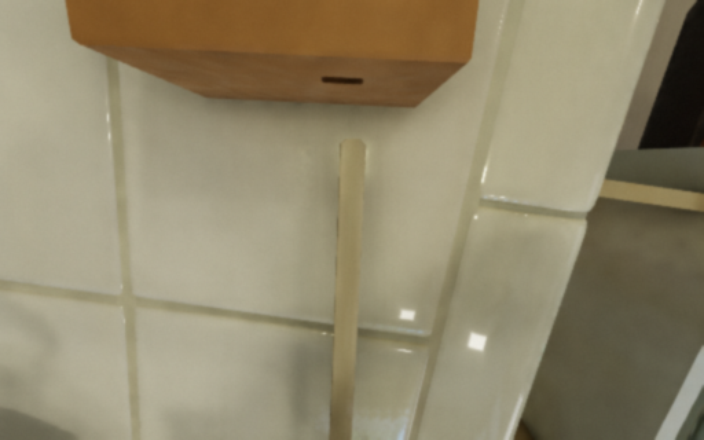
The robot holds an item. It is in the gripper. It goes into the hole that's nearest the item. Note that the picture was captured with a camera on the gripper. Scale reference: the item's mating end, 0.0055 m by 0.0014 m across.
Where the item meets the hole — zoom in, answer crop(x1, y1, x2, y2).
crop(240, 40, 490, 290)
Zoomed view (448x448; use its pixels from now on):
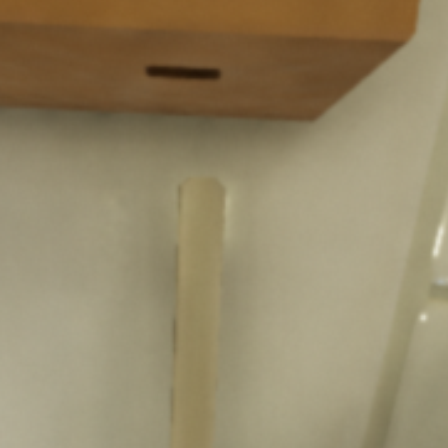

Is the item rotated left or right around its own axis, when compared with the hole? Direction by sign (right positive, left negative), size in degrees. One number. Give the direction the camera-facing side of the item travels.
6

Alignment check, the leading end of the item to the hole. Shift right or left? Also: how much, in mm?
3 mm left

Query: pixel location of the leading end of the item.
(202, 177)

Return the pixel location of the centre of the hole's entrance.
(183, 73)

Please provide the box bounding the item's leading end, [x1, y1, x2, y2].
[179, 175, 226, 180]

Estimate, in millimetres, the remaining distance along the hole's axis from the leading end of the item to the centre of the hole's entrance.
11 mm

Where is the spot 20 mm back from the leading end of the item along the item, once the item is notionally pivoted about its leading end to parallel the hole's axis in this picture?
(195, 347)

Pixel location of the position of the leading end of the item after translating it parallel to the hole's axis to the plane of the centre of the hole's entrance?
(207, 74)

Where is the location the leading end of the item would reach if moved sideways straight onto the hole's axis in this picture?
(179, 176)

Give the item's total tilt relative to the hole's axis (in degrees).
5
